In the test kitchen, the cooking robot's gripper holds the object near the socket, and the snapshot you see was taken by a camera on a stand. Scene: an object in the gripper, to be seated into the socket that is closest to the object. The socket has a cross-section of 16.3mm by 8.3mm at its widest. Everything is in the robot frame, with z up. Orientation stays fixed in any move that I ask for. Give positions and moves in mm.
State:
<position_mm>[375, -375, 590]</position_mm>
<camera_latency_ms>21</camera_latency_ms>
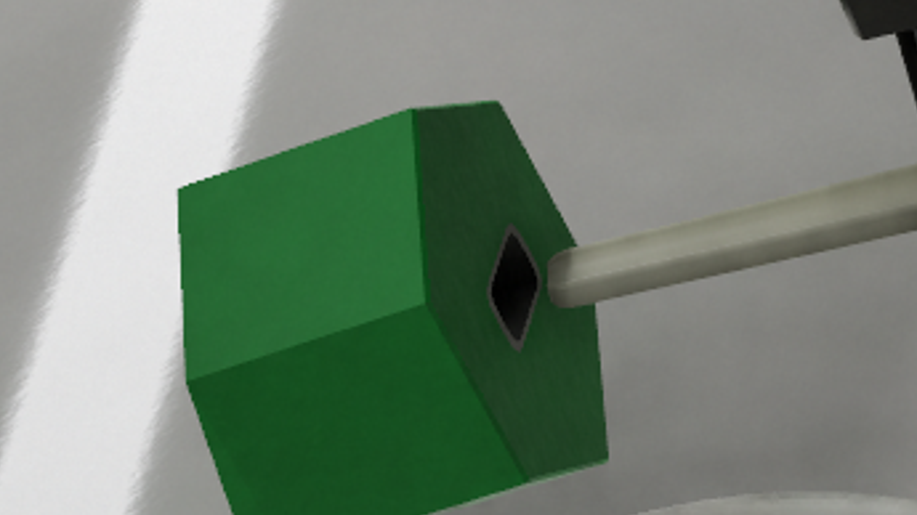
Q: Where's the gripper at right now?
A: [375, -375, 590]
